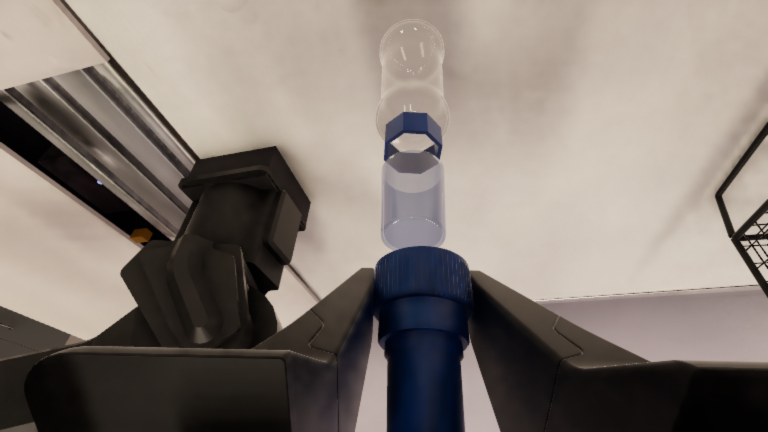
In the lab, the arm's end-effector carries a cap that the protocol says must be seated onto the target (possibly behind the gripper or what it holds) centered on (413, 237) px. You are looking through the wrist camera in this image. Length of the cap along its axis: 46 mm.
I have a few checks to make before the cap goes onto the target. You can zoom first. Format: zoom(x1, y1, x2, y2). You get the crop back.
zoom(190, 72, 550, 432)
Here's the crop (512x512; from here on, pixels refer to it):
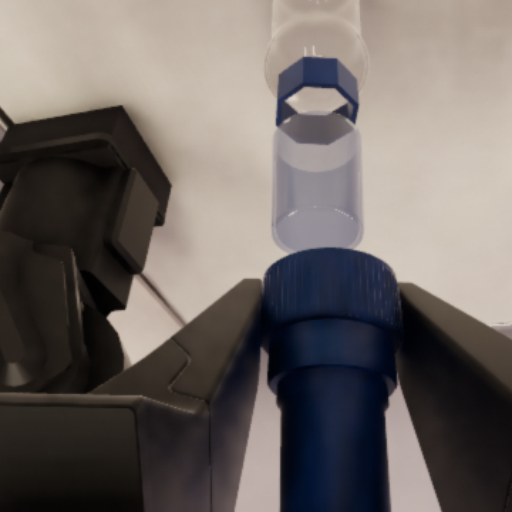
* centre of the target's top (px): (317, 236)
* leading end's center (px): (328, 283)
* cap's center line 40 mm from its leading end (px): (334, 500)
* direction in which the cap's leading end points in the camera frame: [0.04, -0.78, 0.63]
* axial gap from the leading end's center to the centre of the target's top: 0.0106 m
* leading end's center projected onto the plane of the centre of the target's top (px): (328, 242)
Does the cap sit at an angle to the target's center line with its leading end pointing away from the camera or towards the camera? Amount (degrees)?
away, 1°
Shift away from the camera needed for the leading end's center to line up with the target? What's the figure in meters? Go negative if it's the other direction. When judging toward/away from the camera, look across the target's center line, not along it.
-0.0024
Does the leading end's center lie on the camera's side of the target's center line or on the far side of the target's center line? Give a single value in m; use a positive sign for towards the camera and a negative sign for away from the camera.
-0.0024
